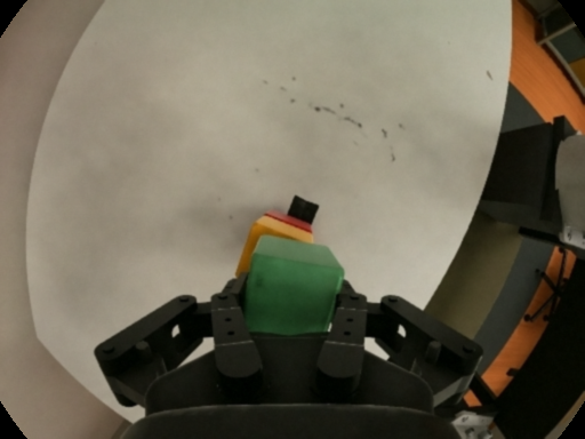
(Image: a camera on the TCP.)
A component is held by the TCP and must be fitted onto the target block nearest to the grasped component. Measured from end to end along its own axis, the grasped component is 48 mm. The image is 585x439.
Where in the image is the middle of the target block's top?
(272, 263)
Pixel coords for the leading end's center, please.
(289, 272)
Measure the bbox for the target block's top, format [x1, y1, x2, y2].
[233, 222, 314, 301]
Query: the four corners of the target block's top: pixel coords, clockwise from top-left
(253, 222), (314, 246), (290, 301), (233, 278)
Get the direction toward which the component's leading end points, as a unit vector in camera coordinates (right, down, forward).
[-0.03, -0.15, 0.99]
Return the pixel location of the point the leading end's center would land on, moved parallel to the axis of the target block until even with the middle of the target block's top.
(289, 268)
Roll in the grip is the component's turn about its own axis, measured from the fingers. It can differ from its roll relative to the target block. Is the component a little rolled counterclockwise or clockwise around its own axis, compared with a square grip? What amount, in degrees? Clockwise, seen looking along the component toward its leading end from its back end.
Clockwise, 11 deg
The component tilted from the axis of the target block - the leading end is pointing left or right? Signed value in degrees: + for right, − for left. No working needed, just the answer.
-5
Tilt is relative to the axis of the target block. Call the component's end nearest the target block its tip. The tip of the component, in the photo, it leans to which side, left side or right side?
left
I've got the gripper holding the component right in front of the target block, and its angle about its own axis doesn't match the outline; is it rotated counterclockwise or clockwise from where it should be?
It's rotated 10° counterclockwise from where it should be.
